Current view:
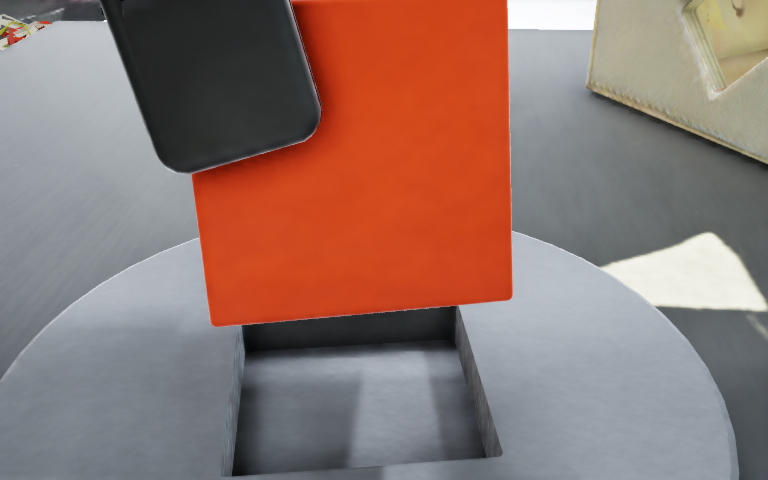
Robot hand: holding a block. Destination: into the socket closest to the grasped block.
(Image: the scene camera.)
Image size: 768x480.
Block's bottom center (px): [355, 271]
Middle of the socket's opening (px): [355, 373]
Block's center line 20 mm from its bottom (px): [347, 155]
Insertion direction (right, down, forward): [0.01, 0.87, 0.50]
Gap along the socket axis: 22.2 mm
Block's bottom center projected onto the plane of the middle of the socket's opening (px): [358, 372]
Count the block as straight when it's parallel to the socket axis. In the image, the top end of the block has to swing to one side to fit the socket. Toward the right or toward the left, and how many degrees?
Toward the right, 2.2°
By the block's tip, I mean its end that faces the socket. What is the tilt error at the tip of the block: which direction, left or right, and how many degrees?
Right, 2.2°
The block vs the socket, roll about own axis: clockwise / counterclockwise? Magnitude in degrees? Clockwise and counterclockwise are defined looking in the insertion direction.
0.9° counterclockwise
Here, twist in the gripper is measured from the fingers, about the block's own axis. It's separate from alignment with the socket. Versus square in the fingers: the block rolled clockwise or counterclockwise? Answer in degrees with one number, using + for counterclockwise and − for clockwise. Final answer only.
+1.3
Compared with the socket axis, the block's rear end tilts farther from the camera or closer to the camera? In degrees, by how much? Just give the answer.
15.1° farther
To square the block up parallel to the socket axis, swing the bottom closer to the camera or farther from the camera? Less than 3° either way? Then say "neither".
Farther
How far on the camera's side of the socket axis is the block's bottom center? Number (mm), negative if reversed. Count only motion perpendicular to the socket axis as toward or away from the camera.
-0.4
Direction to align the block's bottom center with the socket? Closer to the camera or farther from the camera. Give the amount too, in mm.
0.4 mm closer
